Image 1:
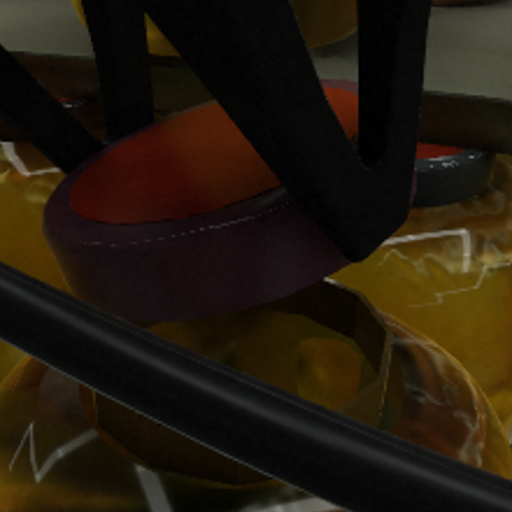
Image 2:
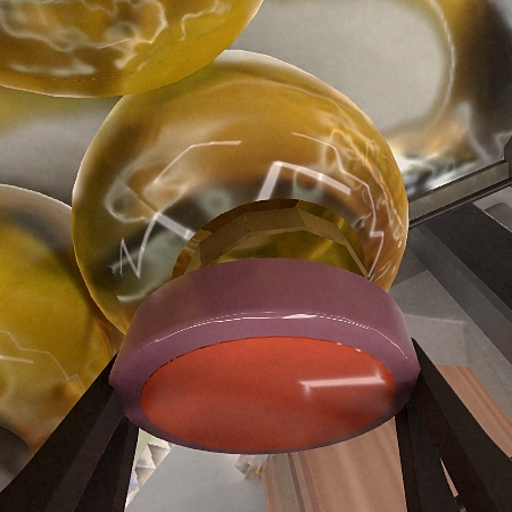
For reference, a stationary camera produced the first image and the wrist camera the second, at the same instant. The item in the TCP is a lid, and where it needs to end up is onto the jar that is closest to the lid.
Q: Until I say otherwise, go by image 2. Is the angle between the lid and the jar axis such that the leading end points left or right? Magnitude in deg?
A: Right, 13.6°
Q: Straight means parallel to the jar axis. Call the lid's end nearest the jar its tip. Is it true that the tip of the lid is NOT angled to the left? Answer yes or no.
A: yes
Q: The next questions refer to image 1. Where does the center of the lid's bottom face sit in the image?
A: [237, 215]
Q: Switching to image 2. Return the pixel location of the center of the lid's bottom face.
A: [275, 351]
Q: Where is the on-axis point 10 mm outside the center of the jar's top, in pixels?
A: [287, 329]
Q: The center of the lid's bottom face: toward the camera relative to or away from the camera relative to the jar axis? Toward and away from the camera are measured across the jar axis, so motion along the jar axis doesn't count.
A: Toward
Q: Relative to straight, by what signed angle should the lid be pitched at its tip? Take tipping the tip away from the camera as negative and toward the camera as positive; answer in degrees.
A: -8.2°
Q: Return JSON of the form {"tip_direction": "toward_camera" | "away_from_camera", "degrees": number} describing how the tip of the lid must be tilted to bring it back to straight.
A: {"tip_direction": "away_from_camera", "degrees": 8.2}
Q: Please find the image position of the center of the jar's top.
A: [280, 308]
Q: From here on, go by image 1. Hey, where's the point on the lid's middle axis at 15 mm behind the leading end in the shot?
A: [215, 146]
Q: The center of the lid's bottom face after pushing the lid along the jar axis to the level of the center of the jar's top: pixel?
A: [237, 313]
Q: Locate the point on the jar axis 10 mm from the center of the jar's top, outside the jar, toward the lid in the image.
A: [239, 293]
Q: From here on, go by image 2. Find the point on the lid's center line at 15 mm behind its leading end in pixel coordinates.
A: [274, 405]
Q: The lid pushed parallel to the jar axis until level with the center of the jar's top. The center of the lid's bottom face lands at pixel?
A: [261, 298]
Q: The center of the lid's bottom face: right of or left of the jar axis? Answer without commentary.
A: Left
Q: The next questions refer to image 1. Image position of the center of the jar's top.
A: [238, 335]
